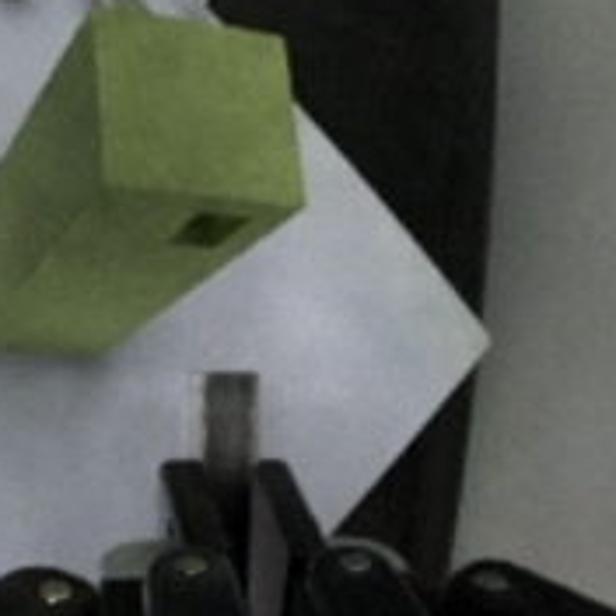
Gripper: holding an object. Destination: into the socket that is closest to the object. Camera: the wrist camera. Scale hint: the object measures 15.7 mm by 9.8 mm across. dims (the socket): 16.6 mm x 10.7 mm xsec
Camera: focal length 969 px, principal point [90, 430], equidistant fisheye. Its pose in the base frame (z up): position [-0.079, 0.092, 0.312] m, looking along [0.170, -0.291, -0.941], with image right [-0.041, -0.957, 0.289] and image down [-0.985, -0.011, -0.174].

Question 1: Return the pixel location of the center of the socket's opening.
[207, 231]
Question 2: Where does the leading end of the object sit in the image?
[219, 371]
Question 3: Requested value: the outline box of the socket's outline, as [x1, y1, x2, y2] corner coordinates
[163, 211, 254, 248]
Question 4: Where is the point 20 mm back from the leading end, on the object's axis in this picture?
[218, 484]
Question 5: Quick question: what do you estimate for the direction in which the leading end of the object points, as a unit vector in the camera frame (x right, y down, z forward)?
[0.01, -1.00, -0.02]
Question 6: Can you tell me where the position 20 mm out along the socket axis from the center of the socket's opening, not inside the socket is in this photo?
[216, 335]
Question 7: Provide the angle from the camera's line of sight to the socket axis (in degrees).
69 deg
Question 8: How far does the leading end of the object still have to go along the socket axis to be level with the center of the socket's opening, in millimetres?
27 mm
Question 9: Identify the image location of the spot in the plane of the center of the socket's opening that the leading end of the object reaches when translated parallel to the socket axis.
[207, 231]
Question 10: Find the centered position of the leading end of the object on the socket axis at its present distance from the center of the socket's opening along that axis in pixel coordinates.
[219, 371]
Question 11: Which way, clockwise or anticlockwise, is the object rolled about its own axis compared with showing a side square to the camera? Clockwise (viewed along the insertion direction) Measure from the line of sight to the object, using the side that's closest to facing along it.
clockwise
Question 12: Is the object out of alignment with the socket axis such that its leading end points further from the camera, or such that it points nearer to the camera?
nearer
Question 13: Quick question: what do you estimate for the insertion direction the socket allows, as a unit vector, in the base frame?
[1.00, 0.01, 0.00]
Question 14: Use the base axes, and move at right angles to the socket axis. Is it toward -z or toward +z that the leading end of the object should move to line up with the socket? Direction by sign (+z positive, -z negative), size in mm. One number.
0
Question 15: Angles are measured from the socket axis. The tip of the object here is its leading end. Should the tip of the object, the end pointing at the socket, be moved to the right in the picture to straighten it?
No
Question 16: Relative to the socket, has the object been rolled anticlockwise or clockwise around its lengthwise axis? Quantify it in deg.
anticlockwise, 9 deg
